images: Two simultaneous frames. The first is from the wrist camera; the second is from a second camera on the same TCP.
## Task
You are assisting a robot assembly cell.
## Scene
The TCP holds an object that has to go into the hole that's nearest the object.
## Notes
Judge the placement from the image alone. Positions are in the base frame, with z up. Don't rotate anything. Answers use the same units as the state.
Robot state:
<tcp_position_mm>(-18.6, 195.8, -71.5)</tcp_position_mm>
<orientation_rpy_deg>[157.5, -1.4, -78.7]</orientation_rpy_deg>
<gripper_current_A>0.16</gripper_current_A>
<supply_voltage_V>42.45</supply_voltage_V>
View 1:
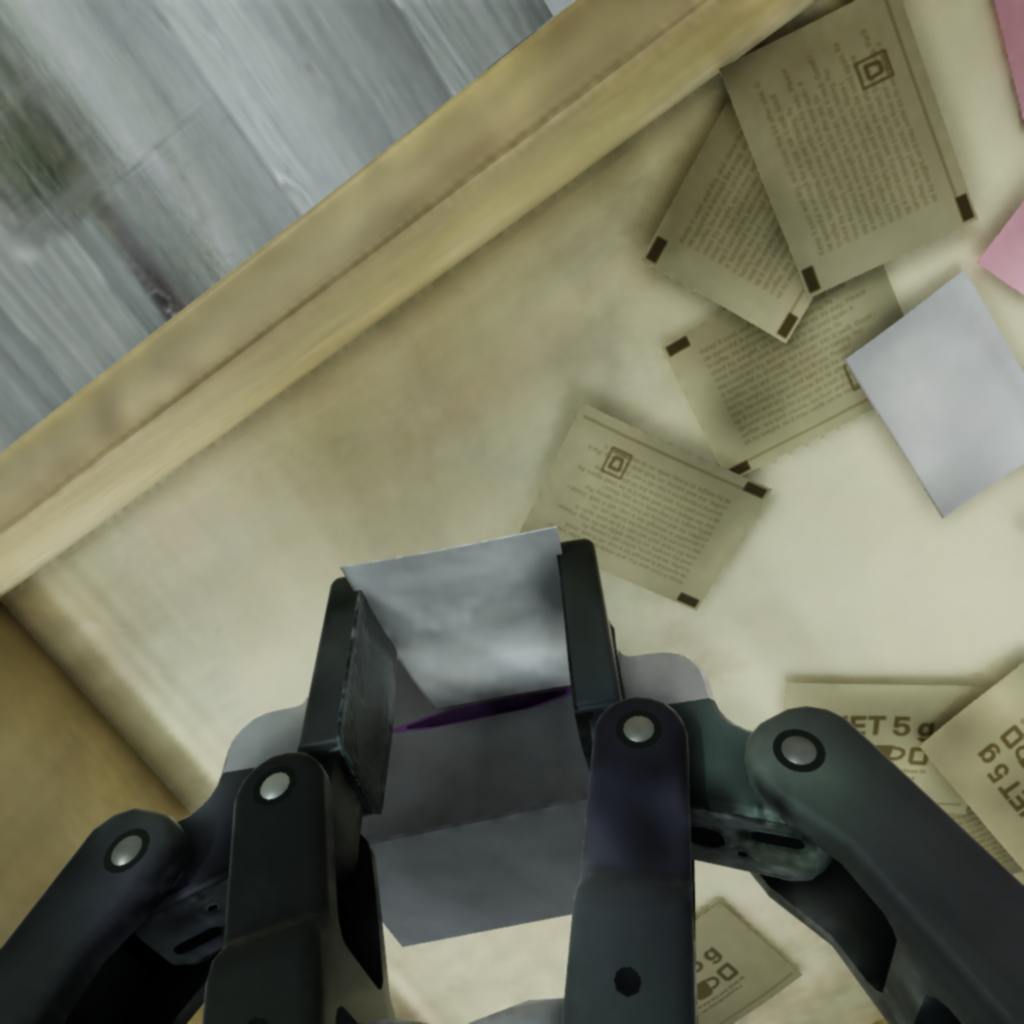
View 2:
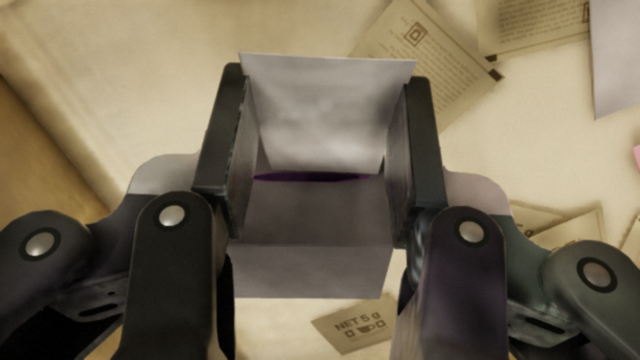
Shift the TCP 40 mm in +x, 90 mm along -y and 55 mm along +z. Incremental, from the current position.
(40.0, -90.0, 55.0)
